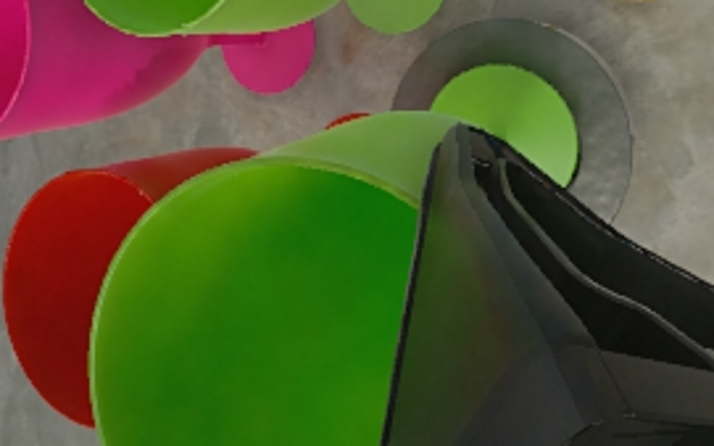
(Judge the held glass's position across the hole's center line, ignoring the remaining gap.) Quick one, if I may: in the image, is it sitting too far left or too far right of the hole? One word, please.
right
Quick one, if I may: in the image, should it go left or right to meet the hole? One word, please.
left
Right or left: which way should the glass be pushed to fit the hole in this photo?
It should be pushed to the left.
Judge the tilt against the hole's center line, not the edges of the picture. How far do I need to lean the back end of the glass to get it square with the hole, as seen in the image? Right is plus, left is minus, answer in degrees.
-4°
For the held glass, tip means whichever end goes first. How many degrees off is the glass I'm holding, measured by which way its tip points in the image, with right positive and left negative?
-4°
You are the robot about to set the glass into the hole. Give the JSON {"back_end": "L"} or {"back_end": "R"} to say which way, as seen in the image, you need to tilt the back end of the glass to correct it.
{"back_end": "L"}
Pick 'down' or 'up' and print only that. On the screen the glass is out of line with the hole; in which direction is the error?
up
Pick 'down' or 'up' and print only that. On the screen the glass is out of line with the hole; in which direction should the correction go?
down
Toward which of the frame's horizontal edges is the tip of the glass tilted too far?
Toward the top edge
